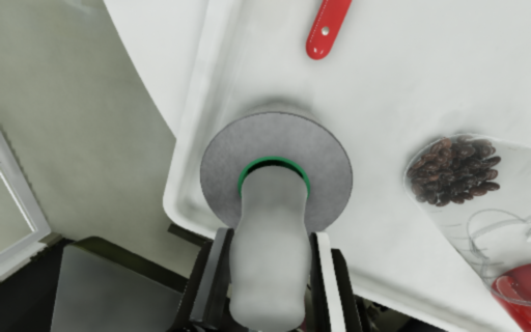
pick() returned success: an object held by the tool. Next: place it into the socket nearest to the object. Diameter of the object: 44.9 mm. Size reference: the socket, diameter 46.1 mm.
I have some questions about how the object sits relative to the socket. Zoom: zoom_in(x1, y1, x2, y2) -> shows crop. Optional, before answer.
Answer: zoom_in(120, 52, 400, 332)
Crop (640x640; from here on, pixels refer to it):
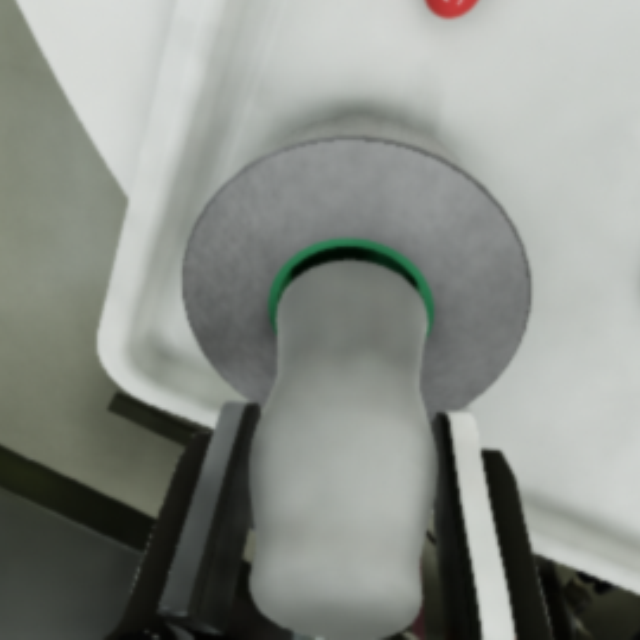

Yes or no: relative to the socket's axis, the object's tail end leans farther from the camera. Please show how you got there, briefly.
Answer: If it were straight, the object would be seen about 35° from end-on
It's seen about 41° from end-on
Its tail end leans 41 - 35 = 6° farther from the camera, so its leading end points closer to the camera
So: Yes

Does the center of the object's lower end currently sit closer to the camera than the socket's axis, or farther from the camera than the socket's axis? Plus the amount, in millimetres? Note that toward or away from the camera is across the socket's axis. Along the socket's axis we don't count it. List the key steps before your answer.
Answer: Leading end at (351, 322), socket at (349, 314)
Gap along the axis ≈ 3.9 mm
Pushed straight in, it lands at (351, 315)
Its miss has a component of 1.0 px farther from the camera
Scale that way ≈ 2.71 px/mm
Offset = 1.0 / 2.71 = 0.4 mm
So: 0.4 mm farther

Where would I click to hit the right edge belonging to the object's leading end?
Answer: (426, 329)

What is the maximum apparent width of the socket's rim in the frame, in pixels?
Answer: 149

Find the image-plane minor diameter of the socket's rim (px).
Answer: 125

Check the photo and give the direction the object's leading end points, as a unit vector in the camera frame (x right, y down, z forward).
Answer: [0.08, -0.53, 0.85]

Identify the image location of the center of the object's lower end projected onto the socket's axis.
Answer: (348, 321)
